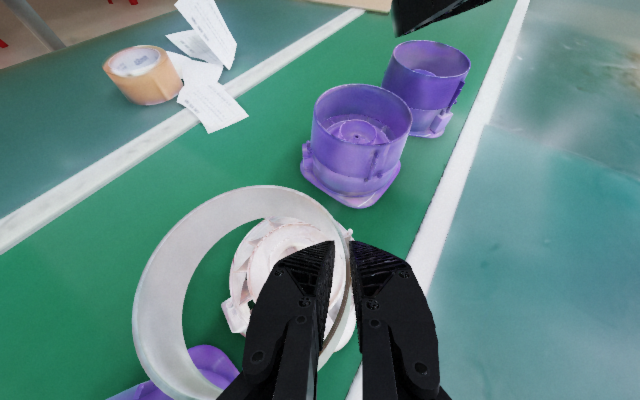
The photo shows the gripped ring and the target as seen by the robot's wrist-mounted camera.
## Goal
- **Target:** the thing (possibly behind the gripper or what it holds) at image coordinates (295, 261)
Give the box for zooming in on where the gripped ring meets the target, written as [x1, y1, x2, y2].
[110, 110, 400, 400]
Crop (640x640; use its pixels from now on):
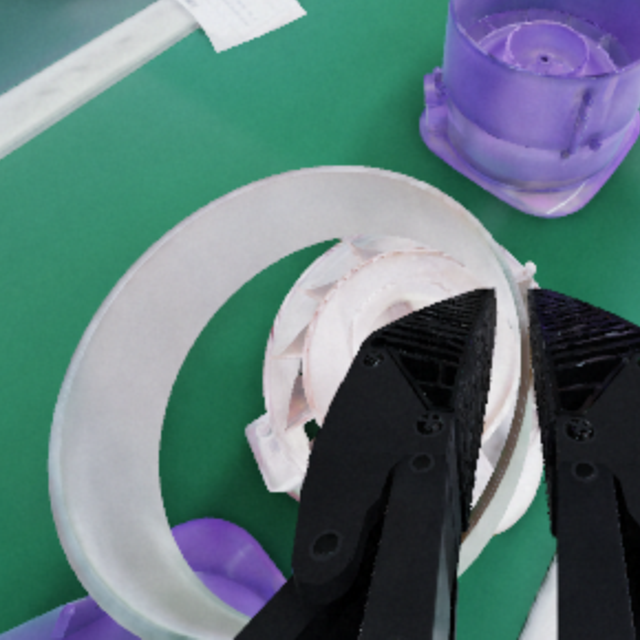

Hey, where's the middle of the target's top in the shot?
[410, 334]

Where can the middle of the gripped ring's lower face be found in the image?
[346, 388]

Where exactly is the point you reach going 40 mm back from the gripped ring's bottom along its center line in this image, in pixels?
[310, 352]

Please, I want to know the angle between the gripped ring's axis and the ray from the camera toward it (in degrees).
20 degrees

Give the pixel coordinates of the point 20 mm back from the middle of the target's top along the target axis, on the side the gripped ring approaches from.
[406, 319]

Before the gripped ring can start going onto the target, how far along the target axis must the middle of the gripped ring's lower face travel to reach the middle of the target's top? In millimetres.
Unclear from this far: about 9 to 29 mm. A closer look would settle it.

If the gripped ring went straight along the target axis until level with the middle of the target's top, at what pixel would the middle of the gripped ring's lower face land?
[355, 396]

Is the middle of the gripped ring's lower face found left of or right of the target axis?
left

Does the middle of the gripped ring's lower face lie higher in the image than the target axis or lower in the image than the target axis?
lower

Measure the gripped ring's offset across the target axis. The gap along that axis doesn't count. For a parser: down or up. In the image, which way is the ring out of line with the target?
down

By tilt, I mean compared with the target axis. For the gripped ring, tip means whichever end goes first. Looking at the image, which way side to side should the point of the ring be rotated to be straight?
Left

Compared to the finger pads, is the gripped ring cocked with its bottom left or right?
left

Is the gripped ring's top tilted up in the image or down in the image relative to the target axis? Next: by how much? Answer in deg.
up, 4 degrees

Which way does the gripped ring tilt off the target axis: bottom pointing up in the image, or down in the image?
down

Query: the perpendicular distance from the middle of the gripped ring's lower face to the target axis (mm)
30.0 mm
